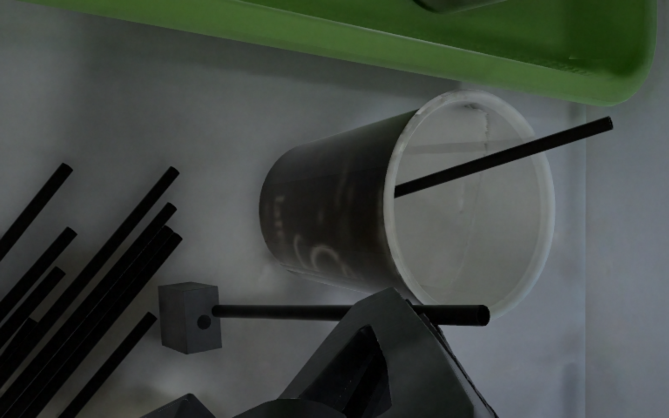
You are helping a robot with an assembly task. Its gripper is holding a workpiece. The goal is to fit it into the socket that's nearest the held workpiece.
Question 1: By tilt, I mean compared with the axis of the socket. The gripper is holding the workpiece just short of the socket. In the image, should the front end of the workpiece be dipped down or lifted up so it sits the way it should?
up

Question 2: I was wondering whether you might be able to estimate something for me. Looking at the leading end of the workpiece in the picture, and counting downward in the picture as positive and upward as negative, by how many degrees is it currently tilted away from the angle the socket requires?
+6°

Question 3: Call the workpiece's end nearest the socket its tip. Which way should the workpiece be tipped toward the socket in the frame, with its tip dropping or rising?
rising

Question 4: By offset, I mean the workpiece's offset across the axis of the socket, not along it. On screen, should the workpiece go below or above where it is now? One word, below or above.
below

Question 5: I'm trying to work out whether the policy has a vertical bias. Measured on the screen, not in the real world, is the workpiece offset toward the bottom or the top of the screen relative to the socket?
Top

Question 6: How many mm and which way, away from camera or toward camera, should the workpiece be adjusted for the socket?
3.3 mm toward the camera.
